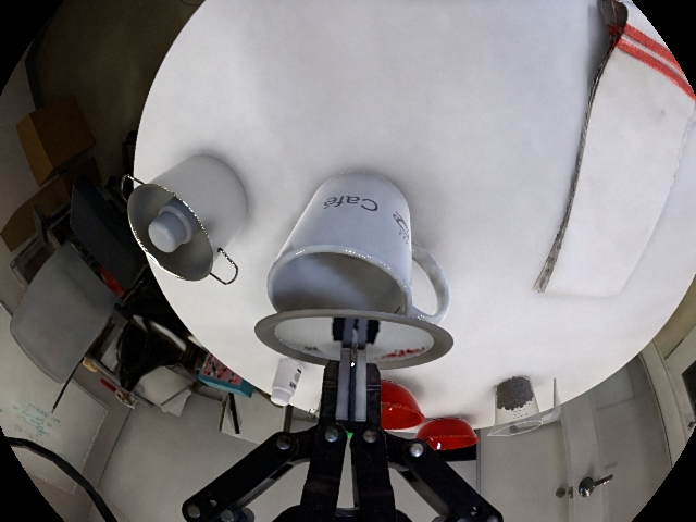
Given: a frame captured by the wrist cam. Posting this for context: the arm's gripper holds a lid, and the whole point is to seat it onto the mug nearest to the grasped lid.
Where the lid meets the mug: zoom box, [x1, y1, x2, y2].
[210, 90, 530, 410]
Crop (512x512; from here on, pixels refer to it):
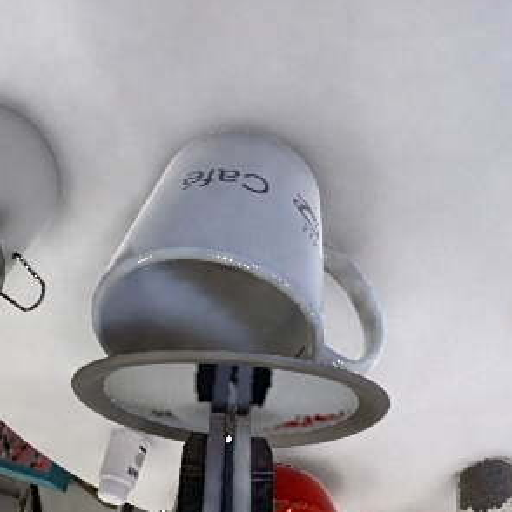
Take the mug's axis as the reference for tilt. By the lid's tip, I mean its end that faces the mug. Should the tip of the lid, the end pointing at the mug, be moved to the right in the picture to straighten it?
Yes
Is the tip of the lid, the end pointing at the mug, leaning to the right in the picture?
No
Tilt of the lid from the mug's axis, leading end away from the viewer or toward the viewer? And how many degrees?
Toward, 15°
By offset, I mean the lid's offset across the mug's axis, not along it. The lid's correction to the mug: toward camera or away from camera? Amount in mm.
Toward camera, 2.4 mm.
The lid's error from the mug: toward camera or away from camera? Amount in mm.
Away from camera, 2.4 mm.
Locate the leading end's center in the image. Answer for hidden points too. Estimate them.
[229, 406]
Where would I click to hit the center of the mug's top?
[202, 347]
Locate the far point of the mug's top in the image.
[192, 407]
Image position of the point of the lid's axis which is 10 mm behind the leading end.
[227, 436]
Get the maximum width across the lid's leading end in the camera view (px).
268 px
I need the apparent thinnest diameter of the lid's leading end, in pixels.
81 px
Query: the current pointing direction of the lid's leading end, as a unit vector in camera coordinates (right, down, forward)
[0.08, -0.82, 0.56]
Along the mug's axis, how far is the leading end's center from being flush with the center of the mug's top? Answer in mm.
19.5 mm
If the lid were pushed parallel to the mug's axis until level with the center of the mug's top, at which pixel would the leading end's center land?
[238, 359]
